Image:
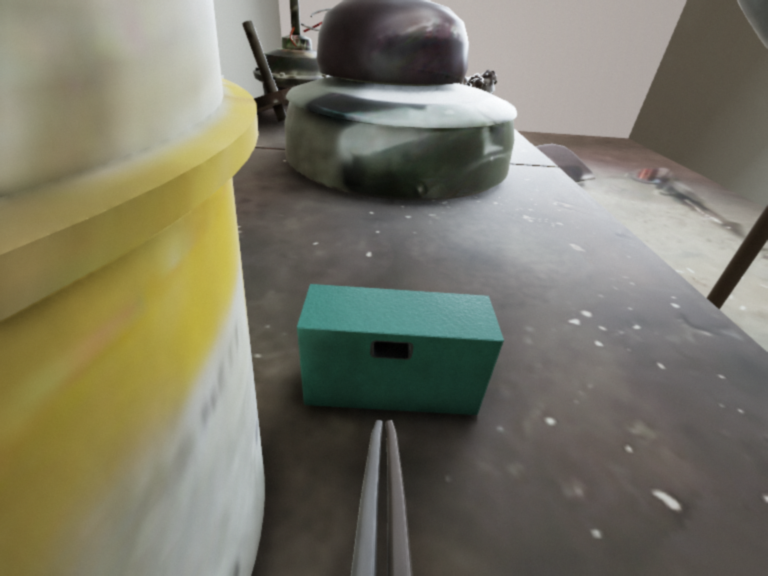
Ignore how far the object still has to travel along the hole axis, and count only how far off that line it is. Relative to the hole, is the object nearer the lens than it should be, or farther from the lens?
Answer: Nearer
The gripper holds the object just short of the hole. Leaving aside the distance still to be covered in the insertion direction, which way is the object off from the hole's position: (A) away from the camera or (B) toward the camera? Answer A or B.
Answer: B
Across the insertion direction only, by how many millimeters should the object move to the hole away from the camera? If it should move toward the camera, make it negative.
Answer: +1.3 mm
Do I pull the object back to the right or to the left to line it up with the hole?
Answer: right
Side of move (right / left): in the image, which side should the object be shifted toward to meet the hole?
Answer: Right
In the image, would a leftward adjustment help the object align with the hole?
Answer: No
